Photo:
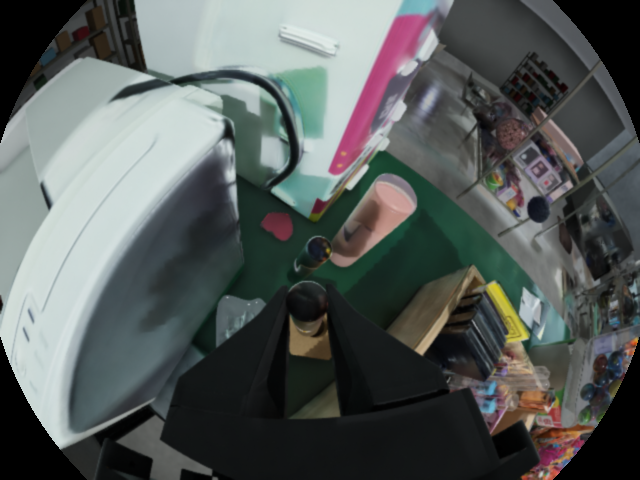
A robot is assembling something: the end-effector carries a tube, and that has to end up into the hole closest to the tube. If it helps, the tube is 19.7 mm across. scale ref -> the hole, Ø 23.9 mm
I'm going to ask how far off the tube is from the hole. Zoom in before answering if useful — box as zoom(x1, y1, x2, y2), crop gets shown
zoom(250, 260, 350, 360)
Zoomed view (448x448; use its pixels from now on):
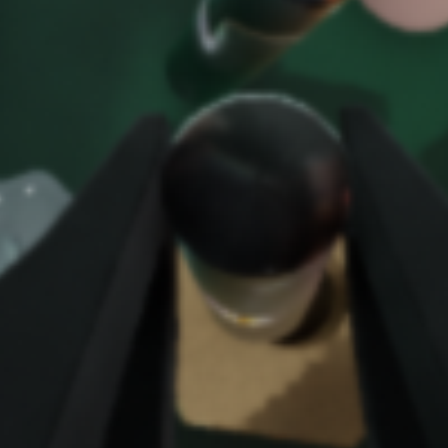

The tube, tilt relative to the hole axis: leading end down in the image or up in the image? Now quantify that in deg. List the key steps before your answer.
Leading end at (257, 293)
50 mm back along its center line: (257, 254)
If it were straight, that would be at (310, 289)
The difference has a component of 34.9 px up in the image
At about 6.75 px/mm, that's 34.9 / 6.75 = 5.2 mm
Its rear end leans asin(5.2 / 50) = 6° that way, so its leading end points down in the image
Answer: 6° down

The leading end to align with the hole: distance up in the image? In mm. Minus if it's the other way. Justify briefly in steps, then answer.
Leading end at (257, 293), hole at (296, 294)
Gap along the axis ≈ 21.4 mm
Pushed straight in, it lands at (241, 294)
Its miss has a component of 0.7 px down in the image
Scale that way ≈ 4.6 px/mm
Offset = 0.7 / 4.6 = 0.2 mm
Answer: 0.2

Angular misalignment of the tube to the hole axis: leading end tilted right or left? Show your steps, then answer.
Leading end at (257, 293)
50 mm back along its center line: (257, 254)
If it were straight, that would be at (310, 289)
The difference has a component of 52.2 px left
At about 6.78 px/mm, that's 52.2 / 6.78 = 7.7 mm
Its rear end leans asin(7.7 / 50) = 9° that way, so its leading end points right
Answer: right
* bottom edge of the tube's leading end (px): (257, 343)
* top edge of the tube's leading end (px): (257, 243)
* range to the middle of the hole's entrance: 22.5 cm
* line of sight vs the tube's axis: 7°
